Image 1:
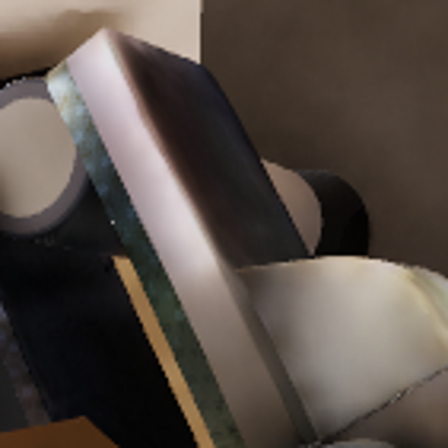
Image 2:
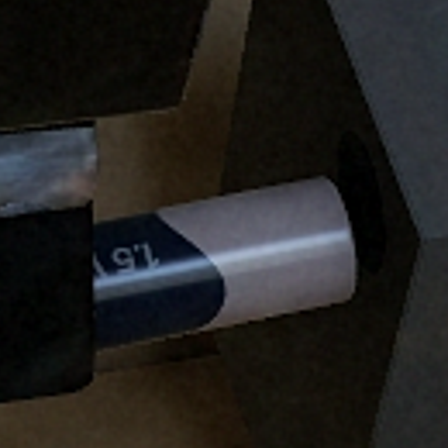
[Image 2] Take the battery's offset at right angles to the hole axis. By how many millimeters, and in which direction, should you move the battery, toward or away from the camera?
1 mm away from the camera

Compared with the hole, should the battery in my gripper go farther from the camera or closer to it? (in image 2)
It should go farther from the camera.

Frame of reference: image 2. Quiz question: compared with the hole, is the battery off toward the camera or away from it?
Toward it

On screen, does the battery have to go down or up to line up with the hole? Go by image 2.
Up

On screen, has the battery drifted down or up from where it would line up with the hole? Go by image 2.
Down

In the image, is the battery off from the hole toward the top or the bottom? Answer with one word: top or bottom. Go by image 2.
bottom
